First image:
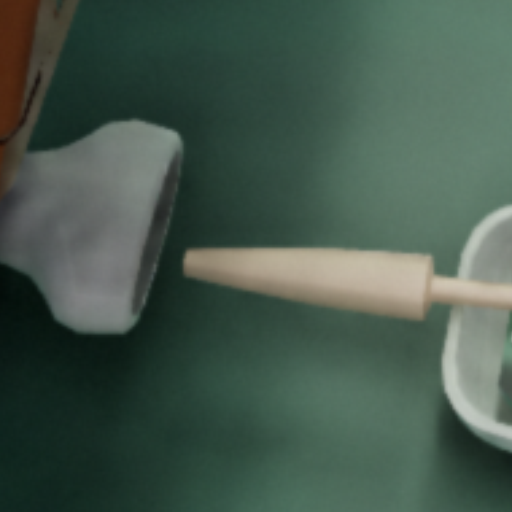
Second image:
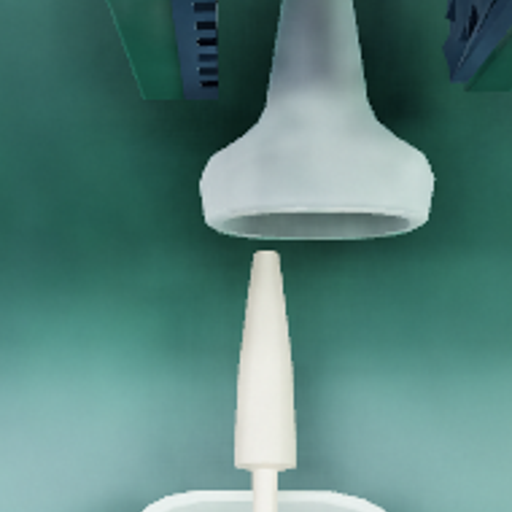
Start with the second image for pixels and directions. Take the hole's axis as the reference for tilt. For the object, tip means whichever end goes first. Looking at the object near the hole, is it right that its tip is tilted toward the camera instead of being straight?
No
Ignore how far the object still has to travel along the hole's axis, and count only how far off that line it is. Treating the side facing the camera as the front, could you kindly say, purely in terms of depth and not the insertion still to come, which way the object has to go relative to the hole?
Toward the back
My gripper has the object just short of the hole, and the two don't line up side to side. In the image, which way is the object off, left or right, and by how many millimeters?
Left, 5.7 mm
